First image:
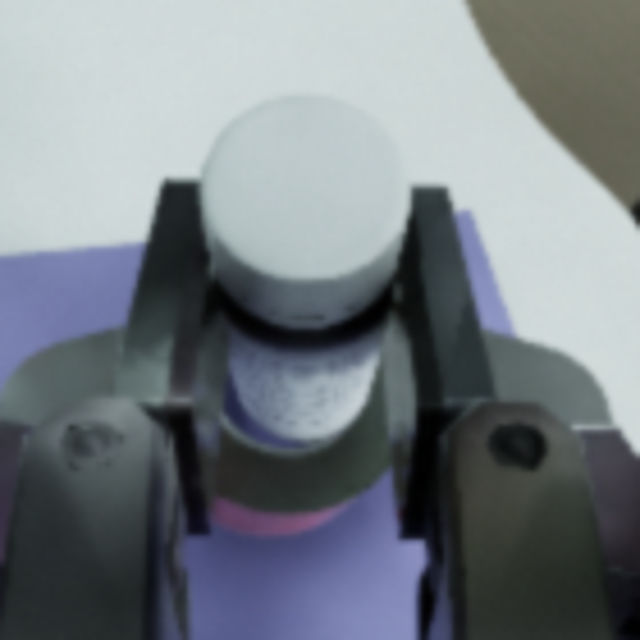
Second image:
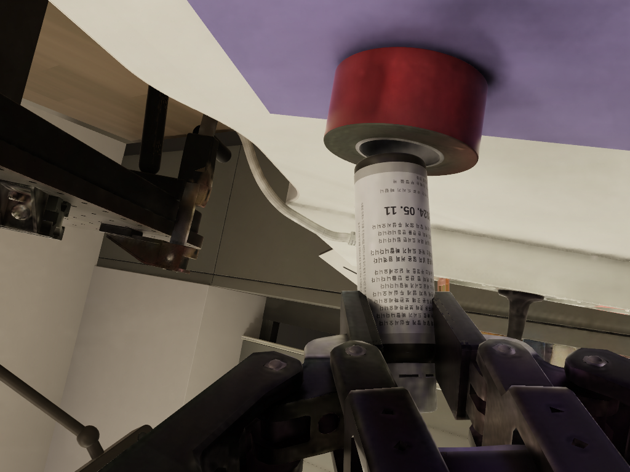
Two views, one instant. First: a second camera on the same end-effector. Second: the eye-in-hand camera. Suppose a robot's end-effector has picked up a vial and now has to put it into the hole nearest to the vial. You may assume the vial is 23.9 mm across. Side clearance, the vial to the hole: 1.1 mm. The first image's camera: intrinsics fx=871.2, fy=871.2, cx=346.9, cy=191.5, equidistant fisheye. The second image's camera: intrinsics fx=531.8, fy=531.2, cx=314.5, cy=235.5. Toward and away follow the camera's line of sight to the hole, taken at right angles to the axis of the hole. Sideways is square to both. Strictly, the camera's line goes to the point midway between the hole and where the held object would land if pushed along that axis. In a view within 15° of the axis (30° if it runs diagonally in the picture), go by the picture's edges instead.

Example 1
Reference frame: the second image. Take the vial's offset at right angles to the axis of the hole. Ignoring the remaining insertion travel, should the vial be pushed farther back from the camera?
Yes.
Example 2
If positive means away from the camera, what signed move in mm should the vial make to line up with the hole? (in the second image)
+2.2 mm
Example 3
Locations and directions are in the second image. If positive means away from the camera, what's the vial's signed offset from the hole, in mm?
-2.2 mm
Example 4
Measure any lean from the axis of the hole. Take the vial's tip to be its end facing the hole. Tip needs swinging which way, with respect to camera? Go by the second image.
Toward the camera.
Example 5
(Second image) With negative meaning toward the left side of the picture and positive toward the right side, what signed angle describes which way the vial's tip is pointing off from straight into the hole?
-11°
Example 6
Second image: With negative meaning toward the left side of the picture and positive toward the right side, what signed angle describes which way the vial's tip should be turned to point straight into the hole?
+11°
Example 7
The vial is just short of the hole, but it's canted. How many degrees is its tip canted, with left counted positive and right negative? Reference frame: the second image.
+11°
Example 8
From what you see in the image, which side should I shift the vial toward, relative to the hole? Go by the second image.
The right
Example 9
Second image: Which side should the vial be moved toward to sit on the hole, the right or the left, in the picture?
right
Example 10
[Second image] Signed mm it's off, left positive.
2.5 mm
